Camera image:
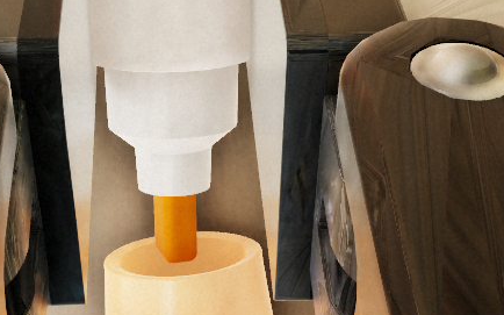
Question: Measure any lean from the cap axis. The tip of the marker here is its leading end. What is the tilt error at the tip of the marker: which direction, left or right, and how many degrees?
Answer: Left, 4°
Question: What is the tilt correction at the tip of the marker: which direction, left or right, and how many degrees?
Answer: Right, 4°
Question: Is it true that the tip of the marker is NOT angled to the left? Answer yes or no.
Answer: no
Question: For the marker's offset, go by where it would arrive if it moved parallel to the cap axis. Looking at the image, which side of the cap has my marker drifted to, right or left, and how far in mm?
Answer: Left, 0.6 mm
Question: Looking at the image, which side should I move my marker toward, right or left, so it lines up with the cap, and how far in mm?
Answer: Right, 0.6 mm
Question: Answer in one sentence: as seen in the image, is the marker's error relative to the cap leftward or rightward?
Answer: Its error is leftward.
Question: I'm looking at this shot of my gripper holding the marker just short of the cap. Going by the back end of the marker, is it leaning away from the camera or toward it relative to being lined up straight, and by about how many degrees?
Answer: Toward the camera, 3°
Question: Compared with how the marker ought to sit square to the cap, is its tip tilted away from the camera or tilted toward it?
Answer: Away from the camera
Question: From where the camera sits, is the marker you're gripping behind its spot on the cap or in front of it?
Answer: In front
